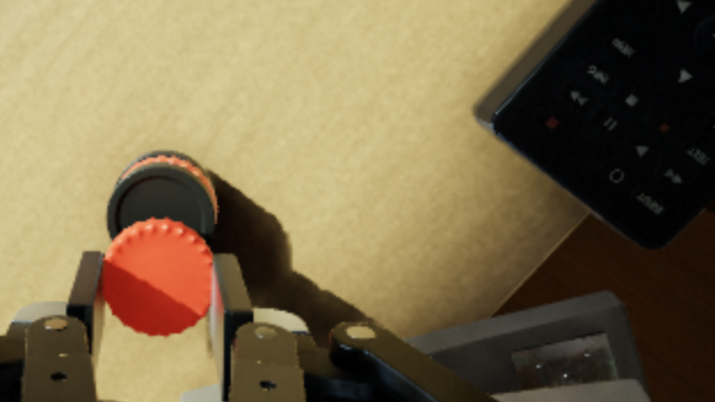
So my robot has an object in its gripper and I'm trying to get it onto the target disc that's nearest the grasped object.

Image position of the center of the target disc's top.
x=160, y=220
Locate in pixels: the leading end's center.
x=159, y=272
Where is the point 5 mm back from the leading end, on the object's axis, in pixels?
x=159, y=279
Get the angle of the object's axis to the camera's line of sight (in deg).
23
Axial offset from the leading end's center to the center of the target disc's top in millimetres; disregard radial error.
6 mm
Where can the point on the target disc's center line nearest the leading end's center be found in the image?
x=157, y=227
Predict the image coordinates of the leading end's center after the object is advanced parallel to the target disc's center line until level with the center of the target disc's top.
x=161, y=264
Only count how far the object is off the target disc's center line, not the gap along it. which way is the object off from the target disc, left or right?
right
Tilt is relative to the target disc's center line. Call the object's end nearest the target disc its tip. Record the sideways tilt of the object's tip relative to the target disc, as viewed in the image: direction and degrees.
Left, 7°
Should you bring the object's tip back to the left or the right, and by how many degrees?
The right, 7°
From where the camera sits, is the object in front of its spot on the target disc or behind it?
behind
